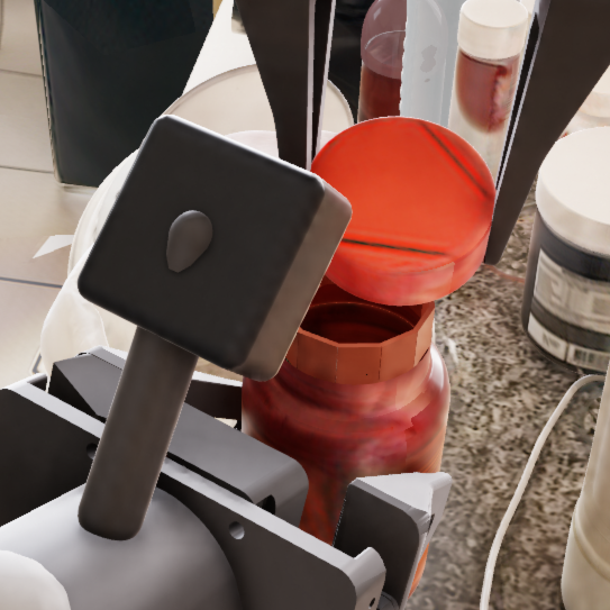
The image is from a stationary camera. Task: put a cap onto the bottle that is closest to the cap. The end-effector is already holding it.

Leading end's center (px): (396, 228)
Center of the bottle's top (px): (353, 292)
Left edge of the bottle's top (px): (273, 286)
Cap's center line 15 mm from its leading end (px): (400, 193)
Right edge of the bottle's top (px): (434, 298)
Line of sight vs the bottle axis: 49°
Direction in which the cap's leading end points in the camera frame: [-0.02, 0.52, 0.86]
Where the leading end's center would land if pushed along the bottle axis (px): (393, 268)
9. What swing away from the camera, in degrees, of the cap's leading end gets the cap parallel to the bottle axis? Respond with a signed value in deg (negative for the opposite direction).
-18
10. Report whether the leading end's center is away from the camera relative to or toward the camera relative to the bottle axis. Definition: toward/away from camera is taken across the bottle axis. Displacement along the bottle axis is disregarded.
Away
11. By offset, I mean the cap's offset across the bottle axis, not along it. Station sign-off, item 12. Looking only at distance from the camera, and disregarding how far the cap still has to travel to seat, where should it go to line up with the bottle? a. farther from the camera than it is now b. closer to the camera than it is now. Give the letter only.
b
